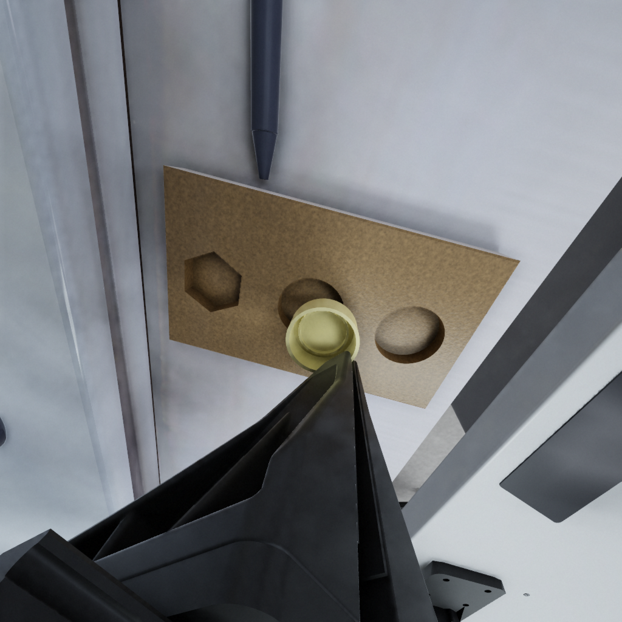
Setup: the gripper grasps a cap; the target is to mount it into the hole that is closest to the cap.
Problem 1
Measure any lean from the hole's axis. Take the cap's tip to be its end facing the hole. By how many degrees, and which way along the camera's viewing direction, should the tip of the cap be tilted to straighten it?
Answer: 6° toward the camera
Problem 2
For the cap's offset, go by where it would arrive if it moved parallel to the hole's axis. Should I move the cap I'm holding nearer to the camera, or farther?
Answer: I should move it nearer.
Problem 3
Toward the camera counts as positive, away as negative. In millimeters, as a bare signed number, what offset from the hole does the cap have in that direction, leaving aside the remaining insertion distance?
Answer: -4
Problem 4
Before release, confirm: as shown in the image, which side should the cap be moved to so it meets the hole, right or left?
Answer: Left
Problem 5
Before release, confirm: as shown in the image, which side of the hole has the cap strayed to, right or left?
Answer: Right
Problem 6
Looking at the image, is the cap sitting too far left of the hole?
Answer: No
